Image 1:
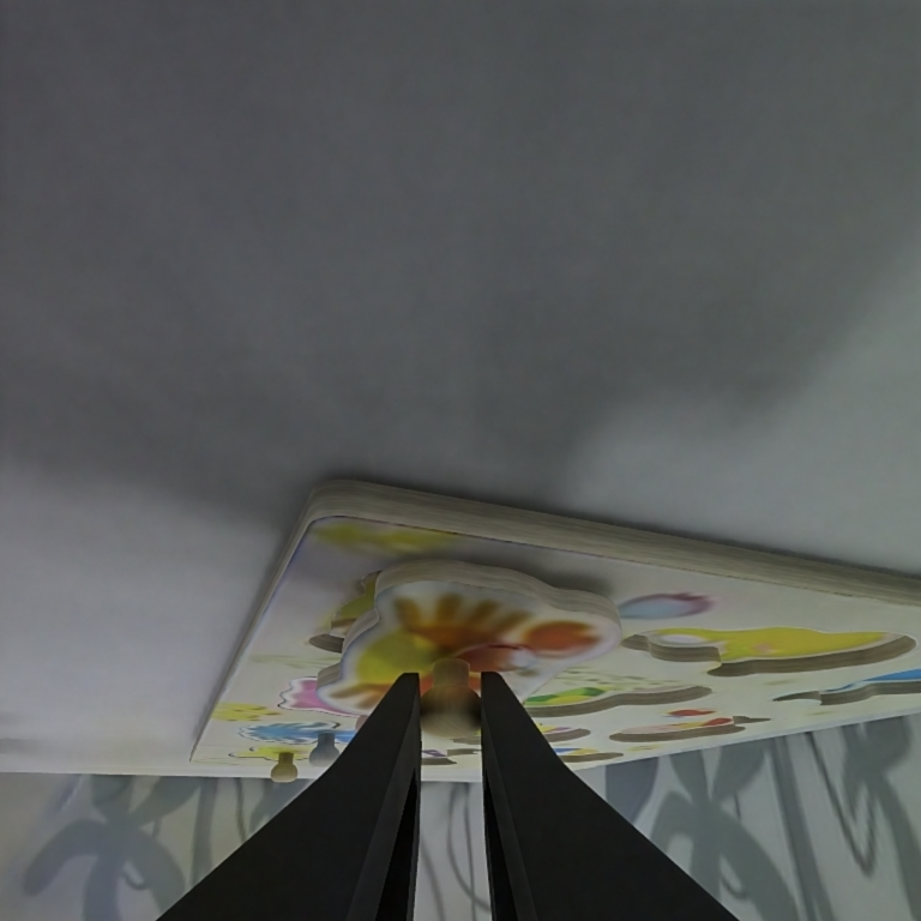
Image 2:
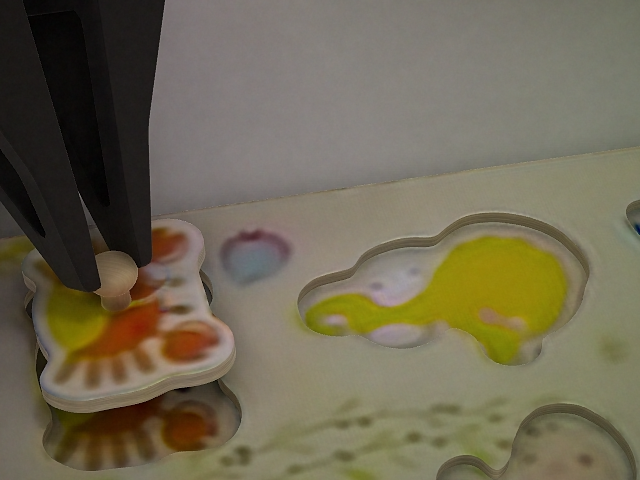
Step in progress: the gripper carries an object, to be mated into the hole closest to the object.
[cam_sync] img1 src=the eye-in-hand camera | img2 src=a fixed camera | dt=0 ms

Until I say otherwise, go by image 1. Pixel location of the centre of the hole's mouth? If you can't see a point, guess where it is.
(442, 625)
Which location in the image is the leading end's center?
(458, 650)
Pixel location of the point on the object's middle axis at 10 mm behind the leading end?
(457, 704)
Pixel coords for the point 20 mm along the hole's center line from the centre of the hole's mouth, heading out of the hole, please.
(441, 732)
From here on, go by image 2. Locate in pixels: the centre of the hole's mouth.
(131, 358)
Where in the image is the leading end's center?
(127, 315)
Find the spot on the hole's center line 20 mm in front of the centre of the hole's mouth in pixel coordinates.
(128, 301)
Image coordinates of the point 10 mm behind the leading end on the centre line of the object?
(121, 281)
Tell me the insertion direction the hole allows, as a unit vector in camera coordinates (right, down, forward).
[-0.05, 0.68, 0.74]
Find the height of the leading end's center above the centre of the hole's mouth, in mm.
7
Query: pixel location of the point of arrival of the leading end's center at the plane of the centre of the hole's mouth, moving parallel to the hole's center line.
(127, 333)
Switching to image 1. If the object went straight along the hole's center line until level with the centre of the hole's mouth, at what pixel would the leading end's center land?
(457, 615)
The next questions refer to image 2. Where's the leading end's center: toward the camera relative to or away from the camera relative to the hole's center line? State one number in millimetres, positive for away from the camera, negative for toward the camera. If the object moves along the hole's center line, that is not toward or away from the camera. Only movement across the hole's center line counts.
7
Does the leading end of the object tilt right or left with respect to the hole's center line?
right
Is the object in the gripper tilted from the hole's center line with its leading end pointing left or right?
right
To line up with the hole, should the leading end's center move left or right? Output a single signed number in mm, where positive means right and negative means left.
1
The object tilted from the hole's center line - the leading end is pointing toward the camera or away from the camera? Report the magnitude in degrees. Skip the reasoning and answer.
9.0° toward
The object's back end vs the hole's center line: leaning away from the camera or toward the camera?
away
